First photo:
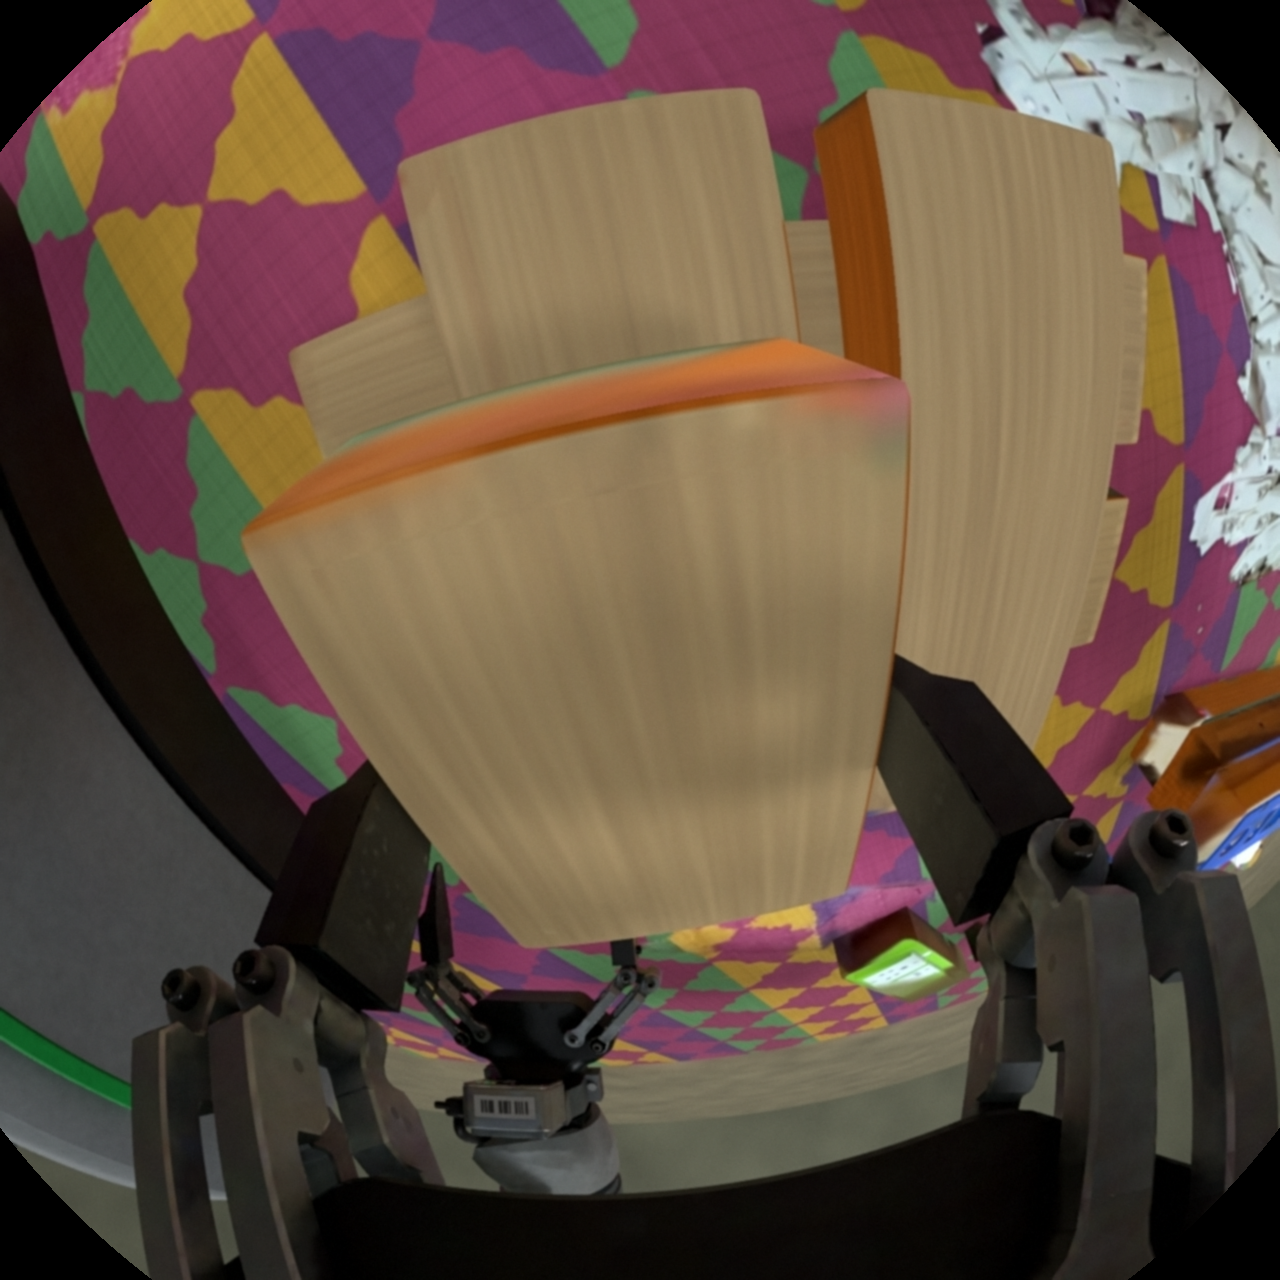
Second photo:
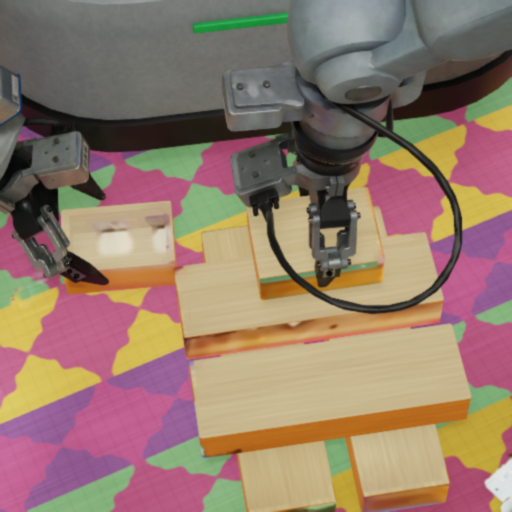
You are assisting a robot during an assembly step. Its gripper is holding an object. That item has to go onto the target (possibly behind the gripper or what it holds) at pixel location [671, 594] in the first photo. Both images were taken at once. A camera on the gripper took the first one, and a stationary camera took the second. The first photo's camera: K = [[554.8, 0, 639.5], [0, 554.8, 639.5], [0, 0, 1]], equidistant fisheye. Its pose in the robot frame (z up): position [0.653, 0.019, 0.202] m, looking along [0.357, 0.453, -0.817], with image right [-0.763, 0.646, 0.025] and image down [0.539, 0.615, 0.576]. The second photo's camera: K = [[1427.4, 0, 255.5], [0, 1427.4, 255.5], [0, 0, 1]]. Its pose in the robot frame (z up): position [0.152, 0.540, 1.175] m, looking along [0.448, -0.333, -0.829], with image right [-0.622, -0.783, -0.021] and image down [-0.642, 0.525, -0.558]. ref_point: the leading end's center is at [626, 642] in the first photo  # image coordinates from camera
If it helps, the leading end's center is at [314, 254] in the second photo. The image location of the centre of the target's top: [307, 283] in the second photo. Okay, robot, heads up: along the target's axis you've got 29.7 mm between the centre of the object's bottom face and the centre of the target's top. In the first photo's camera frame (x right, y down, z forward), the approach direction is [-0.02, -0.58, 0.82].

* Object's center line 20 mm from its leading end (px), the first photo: [633, 708]
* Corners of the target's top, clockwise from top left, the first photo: [392, 162], [759, 85], [810, 832], [620, 861]
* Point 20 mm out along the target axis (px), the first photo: [678, 639]
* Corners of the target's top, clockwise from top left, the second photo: [172, 266], [425, 230], [445, 300], [183, 338]
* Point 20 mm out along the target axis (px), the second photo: [307, 271]
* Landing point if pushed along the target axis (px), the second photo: [314, 272]
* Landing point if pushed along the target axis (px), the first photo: [625, 573]
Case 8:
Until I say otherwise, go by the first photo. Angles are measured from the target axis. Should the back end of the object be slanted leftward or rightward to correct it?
It should be slanted leftward.
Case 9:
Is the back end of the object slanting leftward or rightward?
It slants rightward.
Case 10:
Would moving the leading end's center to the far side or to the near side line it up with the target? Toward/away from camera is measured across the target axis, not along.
Far side
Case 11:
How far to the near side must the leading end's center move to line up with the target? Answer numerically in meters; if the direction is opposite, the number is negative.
-0.0071
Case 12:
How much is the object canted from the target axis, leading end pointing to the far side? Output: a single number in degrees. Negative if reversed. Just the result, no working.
-1
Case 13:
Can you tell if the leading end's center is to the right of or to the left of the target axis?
Left
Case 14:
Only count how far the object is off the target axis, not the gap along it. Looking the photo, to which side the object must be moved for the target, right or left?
Right
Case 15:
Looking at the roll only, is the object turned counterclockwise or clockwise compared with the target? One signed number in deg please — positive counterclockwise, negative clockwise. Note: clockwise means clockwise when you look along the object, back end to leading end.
0
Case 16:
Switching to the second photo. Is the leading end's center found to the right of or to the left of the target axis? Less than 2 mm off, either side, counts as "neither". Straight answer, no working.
Right
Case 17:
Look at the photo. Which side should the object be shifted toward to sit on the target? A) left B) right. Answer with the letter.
A
